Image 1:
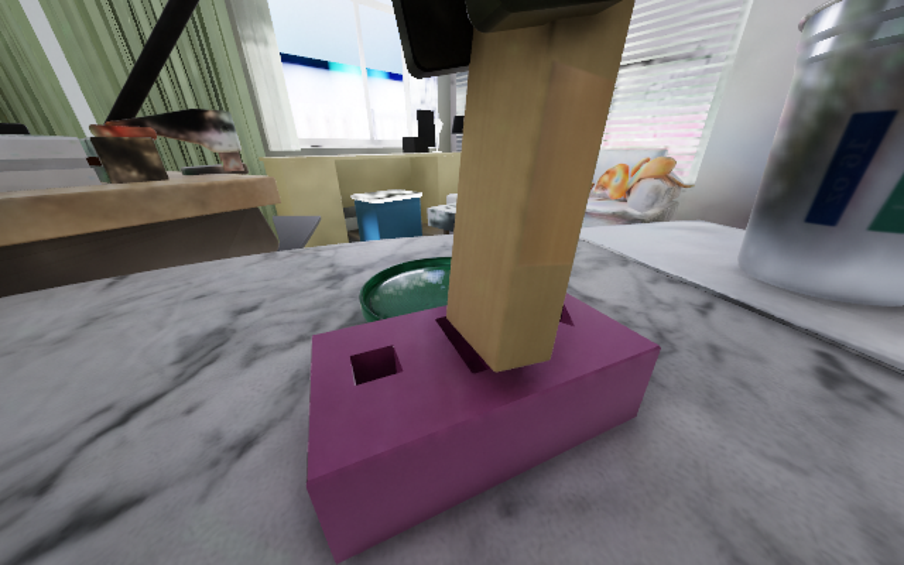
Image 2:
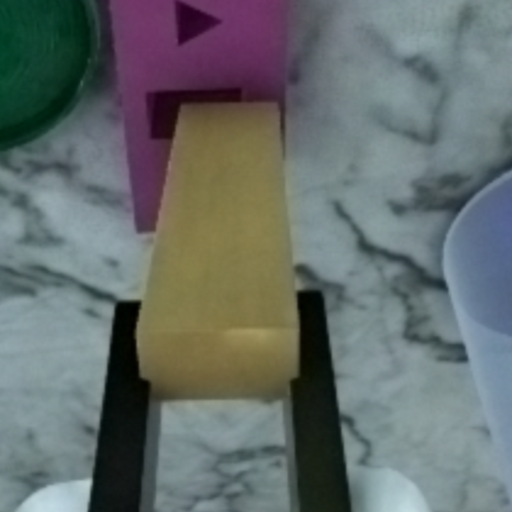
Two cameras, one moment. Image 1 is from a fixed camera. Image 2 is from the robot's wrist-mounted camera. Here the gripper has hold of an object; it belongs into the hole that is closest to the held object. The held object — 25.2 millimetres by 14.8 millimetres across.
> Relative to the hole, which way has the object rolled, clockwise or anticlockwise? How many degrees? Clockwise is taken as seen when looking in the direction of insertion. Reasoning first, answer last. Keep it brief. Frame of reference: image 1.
Across its leading end, its midline runs from (465, 341) to (516, 333)
Matched to the hole, that would run from (465, 341) to (517, 333)
So it's rolled about 1° anticlockwise
Answer: 1° anticlockwise
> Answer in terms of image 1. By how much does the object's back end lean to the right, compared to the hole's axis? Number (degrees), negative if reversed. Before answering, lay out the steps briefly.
Leading end at (492, 337)
50 mm back along its center line: (528, 104)
If it were straight, that would be at (505, 97)
The difference has a component of 25.9 px to the right
At about 5.67 px/mm, that's 25.9 / 5.67 = 4.6 mm
Its back end leans asin(4.6 / 50) = 5° that way, so its leading end points to the left
Answer: 5
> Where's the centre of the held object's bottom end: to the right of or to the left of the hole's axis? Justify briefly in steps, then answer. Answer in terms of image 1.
Leading end at (492, 337), hole at (476, 335)
Gap along the axis ≈ 5.4 mm
Pushed straight in, it lands at (491, 354)
Its miss has a component of 15.4 px to the right
Scale that way ≈ 3.77 px/mm
Offset = 15.4 / 3.77 = 4.1 mm
Answer: Right
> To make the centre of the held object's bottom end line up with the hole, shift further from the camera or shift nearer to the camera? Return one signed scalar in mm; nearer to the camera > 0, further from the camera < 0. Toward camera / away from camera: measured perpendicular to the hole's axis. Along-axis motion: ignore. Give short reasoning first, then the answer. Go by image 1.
Image 1: leading end at (492, 337), hole at (476, 335)
Image 2: leading end at (230, 126), hole at (196, 114)
Let g be the gap along the axis, d the offset away from image 1's camera, and s the offset to the right in image 1
s ≈ 4.1 mm
In image 1 it looks -0.3 mm out along the axis: 0.81 g + 0.58 d - 0.02 s = -0.3
In image 2 it looks 8.9 mm across the axis (right is positive): -0.89 d + 0.45 s = 8.9
Solving: g = 5.4 mm, d = -7.9 mm
Answer: -7.9
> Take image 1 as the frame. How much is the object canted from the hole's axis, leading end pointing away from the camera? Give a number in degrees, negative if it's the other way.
-7
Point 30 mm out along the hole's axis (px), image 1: (479, 230)
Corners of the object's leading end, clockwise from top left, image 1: (445, 318), (491, 312), (551, 361), (494, 374)
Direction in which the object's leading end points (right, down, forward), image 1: [-0.09, 0.94, 0.33]
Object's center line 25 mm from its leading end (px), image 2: (227, 182)
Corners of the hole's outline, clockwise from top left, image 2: (145, 91), (245, 88), (245, 135), (149, 139)
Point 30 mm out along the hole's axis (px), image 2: (194, 193)
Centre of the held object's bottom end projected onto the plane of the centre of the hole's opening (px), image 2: (229, 114)
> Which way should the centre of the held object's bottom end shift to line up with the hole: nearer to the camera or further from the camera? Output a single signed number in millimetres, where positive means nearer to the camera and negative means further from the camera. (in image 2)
0.3
